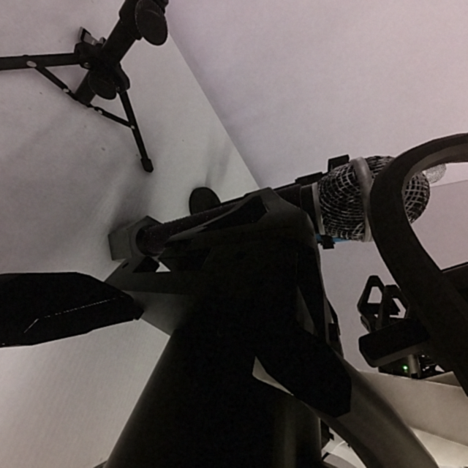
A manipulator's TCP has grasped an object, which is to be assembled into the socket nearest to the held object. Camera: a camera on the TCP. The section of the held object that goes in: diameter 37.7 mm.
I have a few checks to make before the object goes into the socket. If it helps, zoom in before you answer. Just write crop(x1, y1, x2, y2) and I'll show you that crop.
crop(100, 190, 200, 290)
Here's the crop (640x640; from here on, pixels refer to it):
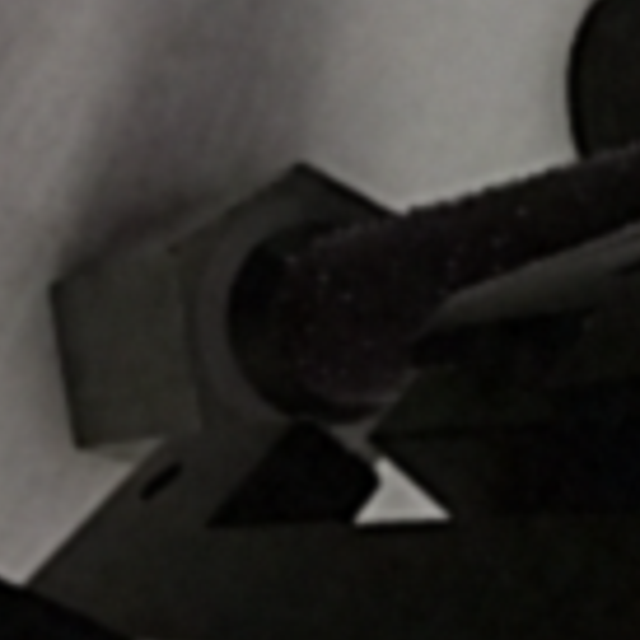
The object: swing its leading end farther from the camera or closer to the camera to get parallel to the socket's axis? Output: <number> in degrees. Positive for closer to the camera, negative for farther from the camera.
1
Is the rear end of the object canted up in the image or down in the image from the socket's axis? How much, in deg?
1° down
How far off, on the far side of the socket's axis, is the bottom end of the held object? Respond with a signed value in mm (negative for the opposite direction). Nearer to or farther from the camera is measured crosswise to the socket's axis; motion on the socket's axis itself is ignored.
3
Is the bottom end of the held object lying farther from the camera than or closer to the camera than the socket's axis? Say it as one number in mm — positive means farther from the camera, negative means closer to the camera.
3
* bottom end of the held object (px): (355, 317)
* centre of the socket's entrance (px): (333, 322)
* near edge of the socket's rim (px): (229, 343)
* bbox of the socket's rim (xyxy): [226, 220, 423, 426]
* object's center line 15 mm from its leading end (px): (401, 309)
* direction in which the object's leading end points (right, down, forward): [-0.85, 0.13, 0.51]
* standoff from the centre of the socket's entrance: 3 mm
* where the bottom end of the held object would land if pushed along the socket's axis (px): (348, 319)
